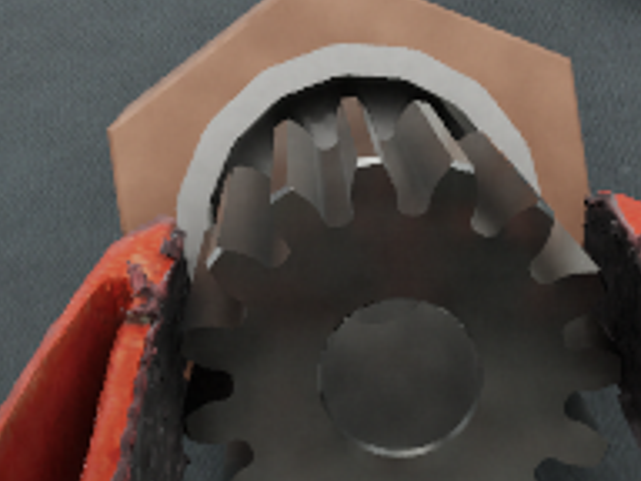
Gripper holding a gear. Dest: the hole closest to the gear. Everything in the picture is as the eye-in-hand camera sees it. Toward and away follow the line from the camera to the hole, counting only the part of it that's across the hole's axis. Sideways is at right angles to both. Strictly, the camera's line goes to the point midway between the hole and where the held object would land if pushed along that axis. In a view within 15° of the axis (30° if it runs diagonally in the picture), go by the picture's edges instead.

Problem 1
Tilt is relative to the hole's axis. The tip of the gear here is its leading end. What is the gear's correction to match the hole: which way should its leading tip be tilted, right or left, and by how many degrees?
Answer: Left, 6 degrees
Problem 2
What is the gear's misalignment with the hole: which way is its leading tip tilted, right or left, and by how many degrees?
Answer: Right, 6 degrees
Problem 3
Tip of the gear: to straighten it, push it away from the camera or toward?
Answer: Away
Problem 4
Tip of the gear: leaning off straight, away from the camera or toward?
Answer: Toward
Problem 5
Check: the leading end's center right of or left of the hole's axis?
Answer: Left
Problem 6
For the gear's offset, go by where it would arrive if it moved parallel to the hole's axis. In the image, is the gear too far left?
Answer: Yes
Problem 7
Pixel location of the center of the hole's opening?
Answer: [362, 229]
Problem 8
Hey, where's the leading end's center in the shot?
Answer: [373, 264]
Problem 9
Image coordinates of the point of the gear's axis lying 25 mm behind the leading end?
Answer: [399, 374]
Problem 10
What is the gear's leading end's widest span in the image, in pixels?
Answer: 342 px
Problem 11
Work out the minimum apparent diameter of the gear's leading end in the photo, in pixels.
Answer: 328 px
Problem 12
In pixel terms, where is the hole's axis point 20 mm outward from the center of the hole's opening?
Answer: [388, 278]
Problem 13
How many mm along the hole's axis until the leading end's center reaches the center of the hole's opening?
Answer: 13.0 mm
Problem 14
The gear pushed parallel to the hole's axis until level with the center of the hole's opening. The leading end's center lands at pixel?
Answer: [358, 233]
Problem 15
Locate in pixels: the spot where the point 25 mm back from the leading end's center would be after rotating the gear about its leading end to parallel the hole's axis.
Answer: [416, 349]
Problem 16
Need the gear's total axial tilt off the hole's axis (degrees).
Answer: 6 degrees
